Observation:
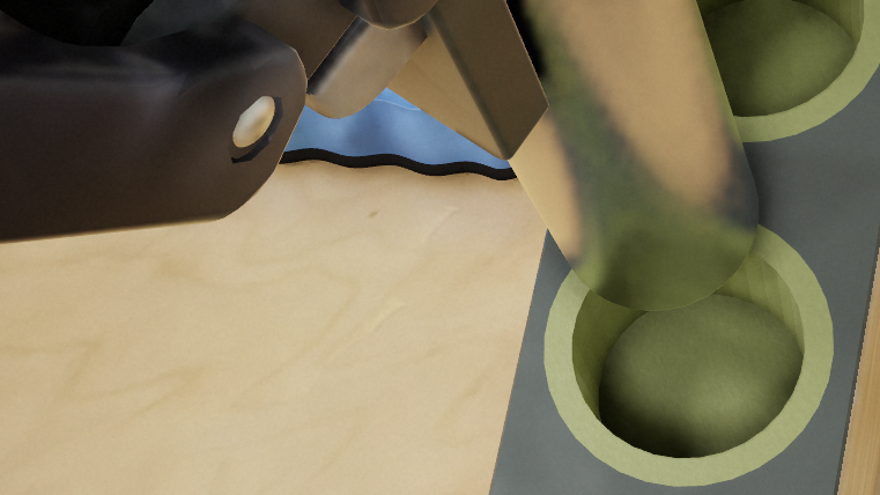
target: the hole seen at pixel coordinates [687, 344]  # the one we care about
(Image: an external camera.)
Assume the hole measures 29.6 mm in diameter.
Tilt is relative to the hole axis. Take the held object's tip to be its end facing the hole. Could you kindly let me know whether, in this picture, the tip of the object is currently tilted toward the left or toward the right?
The tip is tilted toward the right.

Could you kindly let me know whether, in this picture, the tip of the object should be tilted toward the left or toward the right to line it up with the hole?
The tip should be tilted toward the left.

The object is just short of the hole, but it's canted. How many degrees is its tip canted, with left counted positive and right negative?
-3°

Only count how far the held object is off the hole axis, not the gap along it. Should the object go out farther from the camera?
No

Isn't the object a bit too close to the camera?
No

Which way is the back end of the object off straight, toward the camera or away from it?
Away from the camera, by 4°.

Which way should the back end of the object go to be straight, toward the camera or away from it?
Toward the camera, by 4°.

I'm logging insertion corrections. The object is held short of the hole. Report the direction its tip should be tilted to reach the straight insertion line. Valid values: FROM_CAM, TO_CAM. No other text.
FROM_CAM
